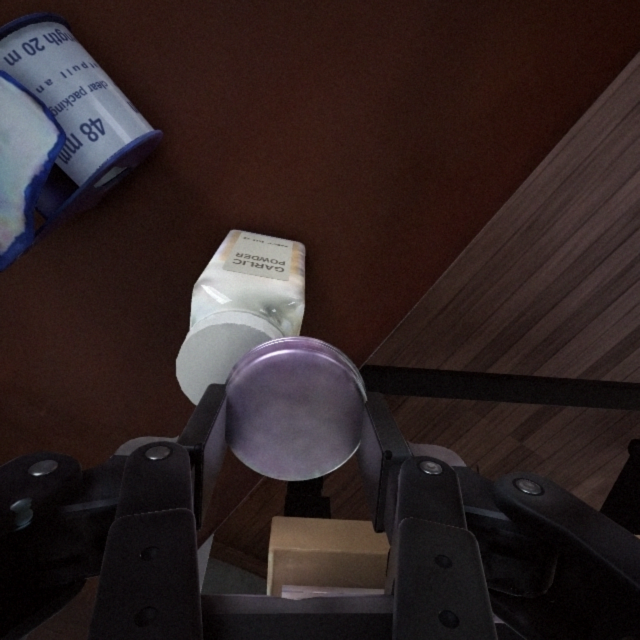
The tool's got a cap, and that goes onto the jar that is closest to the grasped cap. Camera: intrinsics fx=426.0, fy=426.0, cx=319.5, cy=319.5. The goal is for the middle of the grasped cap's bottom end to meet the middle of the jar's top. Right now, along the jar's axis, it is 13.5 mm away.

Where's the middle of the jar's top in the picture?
(233, 374)
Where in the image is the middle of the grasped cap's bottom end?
(295, 402)
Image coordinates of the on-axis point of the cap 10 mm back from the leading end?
(295, 418)
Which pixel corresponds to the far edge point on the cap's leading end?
(283, 464)
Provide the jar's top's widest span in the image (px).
116 px
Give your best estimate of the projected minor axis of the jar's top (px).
95 px
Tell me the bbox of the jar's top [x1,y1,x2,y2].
[175, 322, 291, 419]
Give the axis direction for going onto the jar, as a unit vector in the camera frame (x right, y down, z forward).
[-0.02, -0.44, 0.90]
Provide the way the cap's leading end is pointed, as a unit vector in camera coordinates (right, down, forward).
[-0.05, -0.26, 0.96]
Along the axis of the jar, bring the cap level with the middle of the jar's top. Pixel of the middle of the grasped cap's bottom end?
(296, 378)
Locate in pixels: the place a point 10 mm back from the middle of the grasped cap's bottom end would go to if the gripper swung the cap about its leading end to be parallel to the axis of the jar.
(294, 423)
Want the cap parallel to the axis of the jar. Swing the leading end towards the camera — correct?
yes
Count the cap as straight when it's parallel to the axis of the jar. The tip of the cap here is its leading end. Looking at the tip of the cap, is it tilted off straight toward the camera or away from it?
Away
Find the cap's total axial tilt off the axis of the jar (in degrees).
11.1°
